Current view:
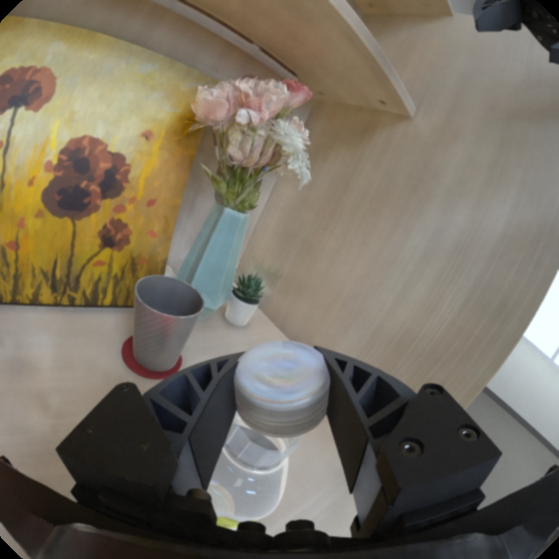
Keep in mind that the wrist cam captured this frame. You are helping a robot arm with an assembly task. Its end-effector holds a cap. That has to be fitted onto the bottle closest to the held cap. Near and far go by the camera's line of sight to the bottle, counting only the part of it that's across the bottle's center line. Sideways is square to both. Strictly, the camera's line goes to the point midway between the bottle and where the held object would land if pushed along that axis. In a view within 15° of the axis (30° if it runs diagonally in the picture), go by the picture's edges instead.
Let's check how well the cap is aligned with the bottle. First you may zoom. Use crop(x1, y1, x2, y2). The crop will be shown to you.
crop(210, 340, 390, 520)
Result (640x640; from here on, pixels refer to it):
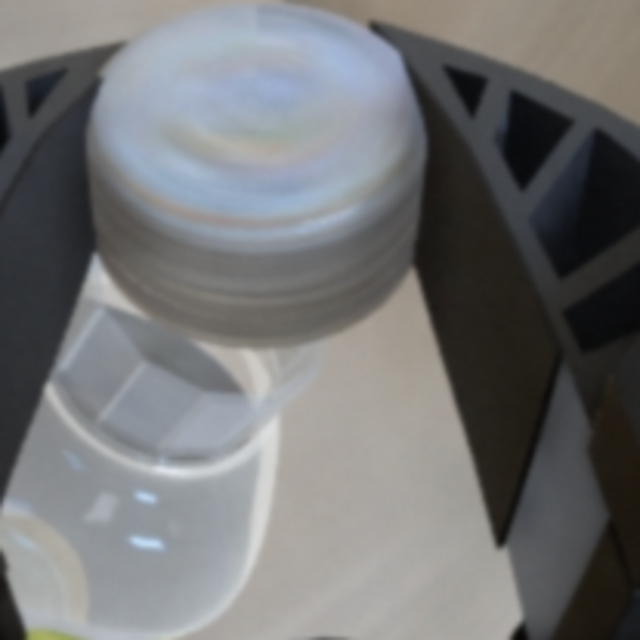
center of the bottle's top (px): [214, 292]
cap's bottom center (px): [257, 217]
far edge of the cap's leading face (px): [315, 115]
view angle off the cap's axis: 40°
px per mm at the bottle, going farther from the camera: 5.4
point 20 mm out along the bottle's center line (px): [280, 202]
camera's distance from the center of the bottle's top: 12.9 cm
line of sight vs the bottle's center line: 43°
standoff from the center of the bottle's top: 14 mm
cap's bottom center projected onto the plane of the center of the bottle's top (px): [211, 280]
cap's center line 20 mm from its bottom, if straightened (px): [331, 109]
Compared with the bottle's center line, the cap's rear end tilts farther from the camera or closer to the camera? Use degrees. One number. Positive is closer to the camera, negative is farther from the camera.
13
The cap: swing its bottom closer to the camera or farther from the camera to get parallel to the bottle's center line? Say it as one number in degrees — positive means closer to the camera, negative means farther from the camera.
13
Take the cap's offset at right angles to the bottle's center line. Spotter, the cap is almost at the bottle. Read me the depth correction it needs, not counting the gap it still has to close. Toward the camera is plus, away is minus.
+2 mm
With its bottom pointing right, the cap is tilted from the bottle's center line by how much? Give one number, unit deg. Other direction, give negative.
21
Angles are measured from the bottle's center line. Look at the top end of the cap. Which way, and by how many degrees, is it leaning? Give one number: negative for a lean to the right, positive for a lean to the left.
+21°
